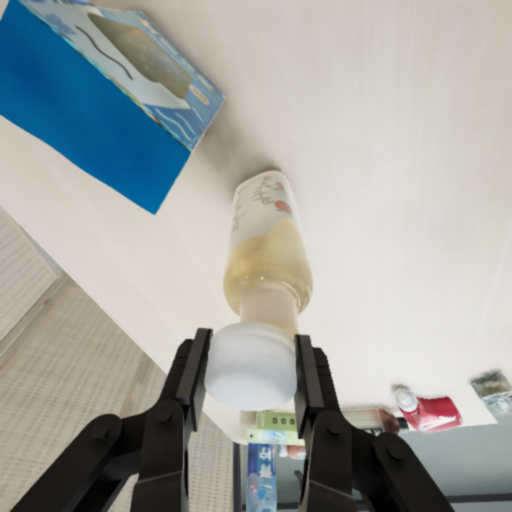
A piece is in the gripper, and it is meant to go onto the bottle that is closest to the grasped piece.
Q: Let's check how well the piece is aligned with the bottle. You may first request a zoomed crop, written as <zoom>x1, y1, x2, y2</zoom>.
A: <zoom>180, 240, 360, 420</zoom>
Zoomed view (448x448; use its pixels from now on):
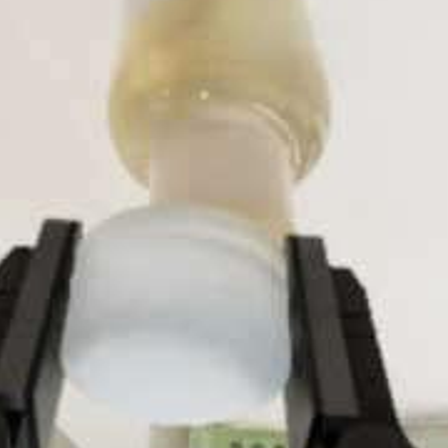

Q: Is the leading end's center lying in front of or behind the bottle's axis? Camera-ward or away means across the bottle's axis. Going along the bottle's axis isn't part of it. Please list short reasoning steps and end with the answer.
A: Leading end at [180, 269], bottle at [221, 248]
Gap along the axis ≈ 16.5 mm
Pushed straight on, it lands at [182, 200]
Its miss has a component of 46.9 px toward the viewer
Scale that way ≈ 2.81 px/mm
Offset = 46.9 / 2.81 = 16.7 mm
Answer: In front

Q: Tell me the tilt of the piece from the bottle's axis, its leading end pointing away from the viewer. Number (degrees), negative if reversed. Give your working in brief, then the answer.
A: Leading end at [180, 269]
20 mm back along its center line: [174, 374]
If it were straight, that would be at [176, 373]
The difference has a component of 0.5 px away from the viewer
At about 2.85 px/mm, that's 0.5 / 2.85 = 0.2 mm
Its back end leans asin(0.2 / 20) = 1° that way, so its leading end points toward the viewer
Answer: -1

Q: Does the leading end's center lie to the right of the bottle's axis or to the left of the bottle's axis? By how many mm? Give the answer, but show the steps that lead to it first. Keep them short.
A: Leading end at [180, 269], bottle at [221, 248]
Gap along the axis ≈ 16.5 mm
Pushed straight on, it lands at [182, 200]
Its miss has a component of 38.9 px to the left
Scale that way ≈ 4.54 px/mm
Offset = 38.9 / 4.54 = 8.6 mm
Answer: Left, 8.6 mm

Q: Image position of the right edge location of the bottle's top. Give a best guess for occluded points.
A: [299, 249]

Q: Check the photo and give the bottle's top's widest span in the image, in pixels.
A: 155 px

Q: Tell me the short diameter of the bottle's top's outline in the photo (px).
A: 93 px

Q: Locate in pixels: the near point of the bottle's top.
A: [223, 198]

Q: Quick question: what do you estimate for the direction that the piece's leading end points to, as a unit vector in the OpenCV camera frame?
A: [0.03, -0.62, 0.78]
